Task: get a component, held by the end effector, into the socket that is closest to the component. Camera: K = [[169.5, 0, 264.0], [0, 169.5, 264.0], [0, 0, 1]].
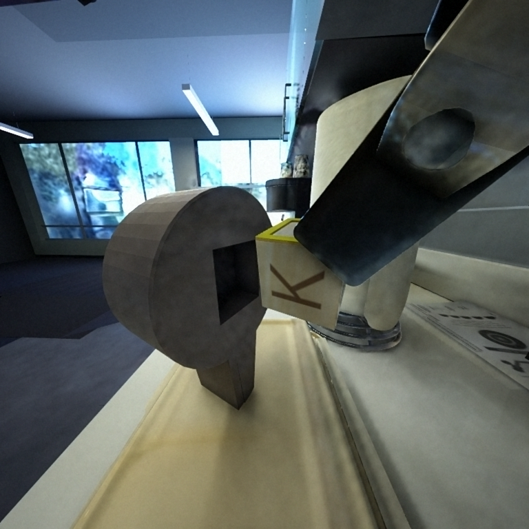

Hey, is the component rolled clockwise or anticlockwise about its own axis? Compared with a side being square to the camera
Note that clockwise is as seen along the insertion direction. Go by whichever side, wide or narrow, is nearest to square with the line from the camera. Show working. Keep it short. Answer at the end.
Across its leading end, its midline runs from (273, 225) to (276, 288)
Square to the camera, that would run from (281, 225) to (269, 293)
So it's rolled about 29° anticlockwise
So: anticlockwise
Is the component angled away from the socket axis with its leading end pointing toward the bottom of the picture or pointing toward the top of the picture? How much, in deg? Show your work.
Leading end at (275, 260)
20 mm back along its center line: (321, 268)
If it were straight, that would be at (321, 266)
The difference has a component of 1.9 px toward the bottom of the picture
At about 2.56 px/mm, that's 1.9 / 2.56 = 0.7 mm
Its tail end leans asin(0.7 / 20) = 2° that way, so its leading end points toward the top of the picture
So: up, 2 degrees
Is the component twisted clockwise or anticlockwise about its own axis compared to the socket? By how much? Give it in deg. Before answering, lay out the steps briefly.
Across its leading end, its midline runs from (273, 225) to (276, 288)
Matched to the socket, that would run from (277, 224) to (274, 291)
So it's rolled about 11° anticlockwise
So: anticlockwise, 11 degrees
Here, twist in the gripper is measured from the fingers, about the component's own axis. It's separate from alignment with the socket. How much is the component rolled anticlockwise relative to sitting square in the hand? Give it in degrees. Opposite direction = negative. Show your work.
Across its leading end, its midline runs from (273, 225) to (276, 288)
Square in the fingers, that would run from (277, 224) to (273, 291)
So it's rolled about 14° anticlockwise
So: 14
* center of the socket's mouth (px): (240, 278)
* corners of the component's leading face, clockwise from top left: (254, 236), (287, 217), (288, 274), (261, 306)
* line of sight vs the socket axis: 54 degrees
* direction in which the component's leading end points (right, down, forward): [-0.87, -0.17, 0.47]
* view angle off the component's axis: 65 degrees
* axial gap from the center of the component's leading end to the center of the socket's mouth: 16.0 mm
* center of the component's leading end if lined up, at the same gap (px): (269, 284)
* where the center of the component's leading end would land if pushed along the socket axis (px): (246, 256)
